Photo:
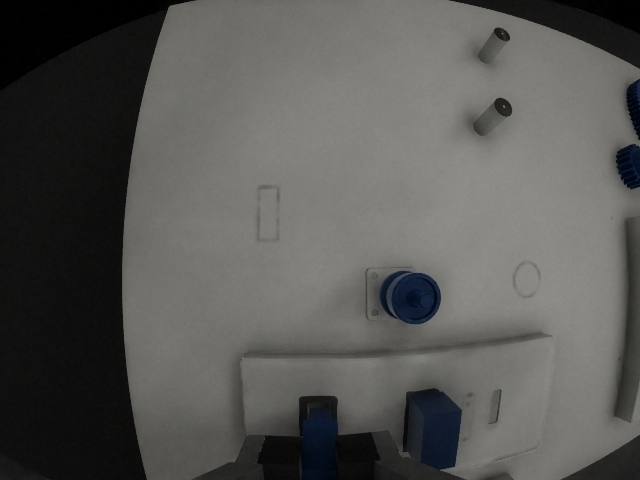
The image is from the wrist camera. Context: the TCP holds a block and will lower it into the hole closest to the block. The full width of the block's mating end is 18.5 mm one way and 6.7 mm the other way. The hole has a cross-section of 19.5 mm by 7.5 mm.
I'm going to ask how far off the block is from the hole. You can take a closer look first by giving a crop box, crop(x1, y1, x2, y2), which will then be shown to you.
crop(260, 370, 370, 480)
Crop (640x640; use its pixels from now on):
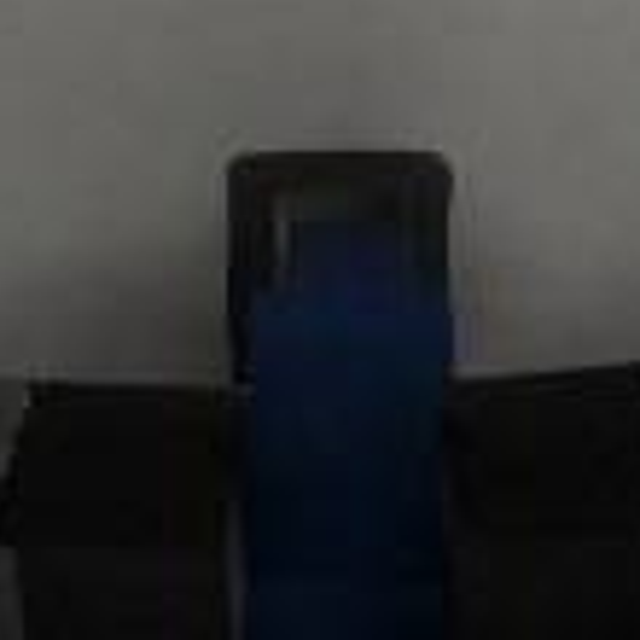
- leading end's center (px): [346, 359]
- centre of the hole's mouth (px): [340, 340]
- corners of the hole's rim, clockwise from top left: [270, 191], [406, 190], [406, 476], [277, 477]
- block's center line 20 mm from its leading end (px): [347, 578]
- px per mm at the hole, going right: 17.6
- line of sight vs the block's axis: 33°
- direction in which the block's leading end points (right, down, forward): [0.00, 0.02, 1.00]
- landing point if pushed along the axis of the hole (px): [346, 334]
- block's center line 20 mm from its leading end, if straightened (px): [347, 551]
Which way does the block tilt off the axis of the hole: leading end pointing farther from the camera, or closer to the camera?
closer
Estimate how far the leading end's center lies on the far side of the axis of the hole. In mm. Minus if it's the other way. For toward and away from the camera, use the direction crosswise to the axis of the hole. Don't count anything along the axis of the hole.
-0.4
